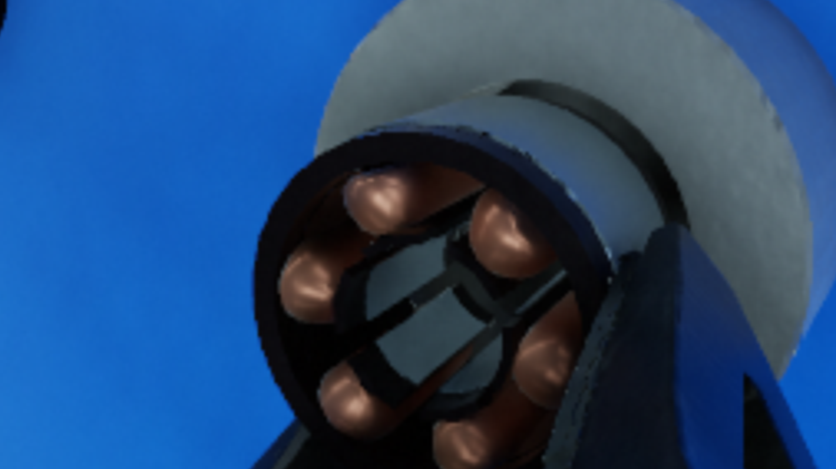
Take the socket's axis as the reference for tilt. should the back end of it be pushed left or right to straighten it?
left
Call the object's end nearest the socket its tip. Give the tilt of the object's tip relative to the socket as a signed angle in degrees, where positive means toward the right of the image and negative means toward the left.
-4°
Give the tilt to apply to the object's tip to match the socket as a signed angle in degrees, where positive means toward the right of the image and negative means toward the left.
+4°
